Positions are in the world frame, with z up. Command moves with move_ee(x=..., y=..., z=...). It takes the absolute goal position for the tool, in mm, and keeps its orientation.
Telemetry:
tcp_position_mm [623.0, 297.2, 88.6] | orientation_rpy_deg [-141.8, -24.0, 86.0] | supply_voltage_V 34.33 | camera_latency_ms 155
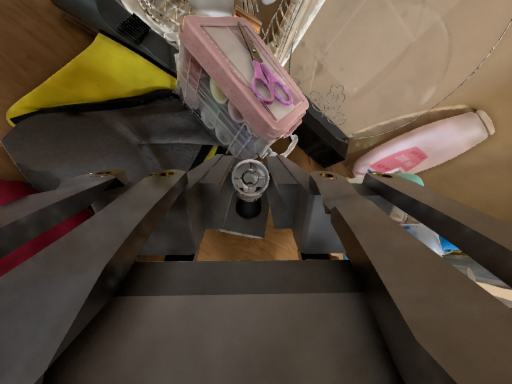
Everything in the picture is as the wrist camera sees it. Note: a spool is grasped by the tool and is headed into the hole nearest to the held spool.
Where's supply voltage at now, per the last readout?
34.33 V

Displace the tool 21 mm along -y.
move_ee(x=623.0, y=276.2, z=88.6)
